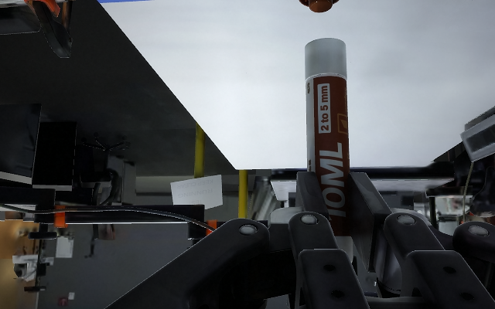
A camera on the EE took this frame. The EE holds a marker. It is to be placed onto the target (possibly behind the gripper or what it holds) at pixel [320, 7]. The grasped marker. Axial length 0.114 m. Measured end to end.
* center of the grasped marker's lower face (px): (325, 46)
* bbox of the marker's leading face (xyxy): [304, 37, 345, 55]
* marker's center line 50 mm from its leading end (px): (327, 159)
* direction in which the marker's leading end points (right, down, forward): [0.01, -0.98, 0.19]
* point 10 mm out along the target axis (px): (321, 28)
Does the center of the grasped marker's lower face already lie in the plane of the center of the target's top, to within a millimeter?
no
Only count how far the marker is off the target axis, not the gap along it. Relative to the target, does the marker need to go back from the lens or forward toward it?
Forward toward the lens, 7.9 mm.
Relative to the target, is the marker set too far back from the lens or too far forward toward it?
Too far back from the lens, 7.9 mm.
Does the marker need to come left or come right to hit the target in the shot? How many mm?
Left, 1.1 mm
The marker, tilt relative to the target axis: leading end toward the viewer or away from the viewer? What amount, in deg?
toward, 1°
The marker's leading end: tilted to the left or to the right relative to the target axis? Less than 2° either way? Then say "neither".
neither
